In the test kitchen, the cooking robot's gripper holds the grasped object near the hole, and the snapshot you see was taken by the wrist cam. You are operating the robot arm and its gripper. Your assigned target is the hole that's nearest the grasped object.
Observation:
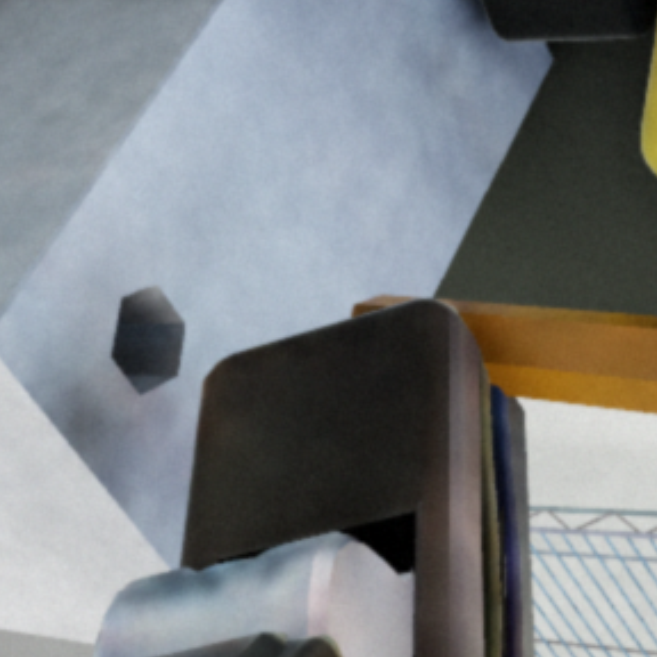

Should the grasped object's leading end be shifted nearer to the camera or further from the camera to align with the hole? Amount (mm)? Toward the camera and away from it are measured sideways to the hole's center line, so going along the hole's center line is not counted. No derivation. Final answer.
further, 4.7 mm

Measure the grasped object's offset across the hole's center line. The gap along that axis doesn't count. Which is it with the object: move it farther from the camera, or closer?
Move it farther from the camera, 4.7 mm.

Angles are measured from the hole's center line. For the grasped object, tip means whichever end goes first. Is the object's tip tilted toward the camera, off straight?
No.

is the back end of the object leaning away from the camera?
no

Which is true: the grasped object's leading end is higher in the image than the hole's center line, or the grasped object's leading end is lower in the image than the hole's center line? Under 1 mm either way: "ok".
ok
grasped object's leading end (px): [366, 335]
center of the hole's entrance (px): [148, 339]
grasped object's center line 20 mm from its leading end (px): [579, 356]
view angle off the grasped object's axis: 52°
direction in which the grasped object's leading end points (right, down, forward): [-0.70, -0.04, 0.71]
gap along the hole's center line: 29.0 mm
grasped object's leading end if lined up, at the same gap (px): [399, 337]
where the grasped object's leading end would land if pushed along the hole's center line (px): [114, 338]
